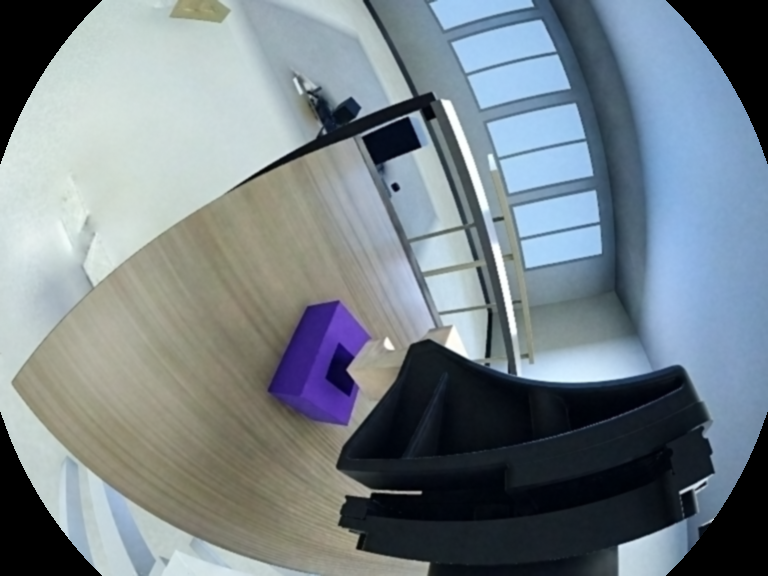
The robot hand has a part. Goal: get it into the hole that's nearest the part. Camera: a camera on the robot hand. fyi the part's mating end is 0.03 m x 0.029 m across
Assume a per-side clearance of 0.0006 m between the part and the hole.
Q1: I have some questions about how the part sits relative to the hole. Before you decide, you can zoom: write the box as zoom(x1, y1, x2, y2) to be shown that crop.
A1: zoom(260, 290, 430, 460)
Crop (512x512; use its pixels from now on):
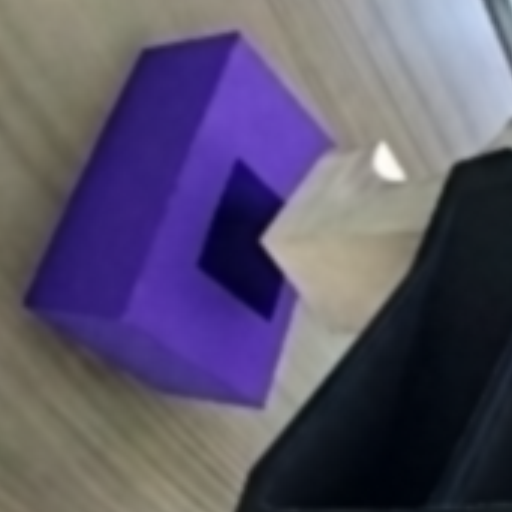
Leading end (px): (326, 242)
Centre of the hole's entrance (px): (253, 241)
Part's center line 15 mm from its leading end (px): (381, 240)
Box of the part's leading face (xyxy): [256, 148, 385, 336]
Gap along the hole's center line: 27.3 mm
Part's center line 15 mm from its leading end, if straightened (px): (387, 241)
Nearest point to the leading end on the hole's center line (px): (349, 240)
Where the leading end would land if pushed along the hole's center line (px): (228, 242)

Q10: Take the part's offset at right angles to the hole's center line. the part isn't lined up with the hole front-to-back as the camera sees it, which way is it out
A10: forward, toward the camera

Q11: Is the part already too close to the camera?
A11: Yes

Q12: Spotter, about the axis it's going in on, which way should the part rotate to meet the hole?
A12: Counterclockwise

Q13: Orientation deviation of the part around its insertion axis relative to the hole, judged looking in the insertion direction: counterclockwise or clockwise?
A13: clockwise

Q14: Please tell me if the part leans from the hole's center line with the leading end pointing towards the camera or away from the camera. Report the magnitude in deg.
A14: 8° away
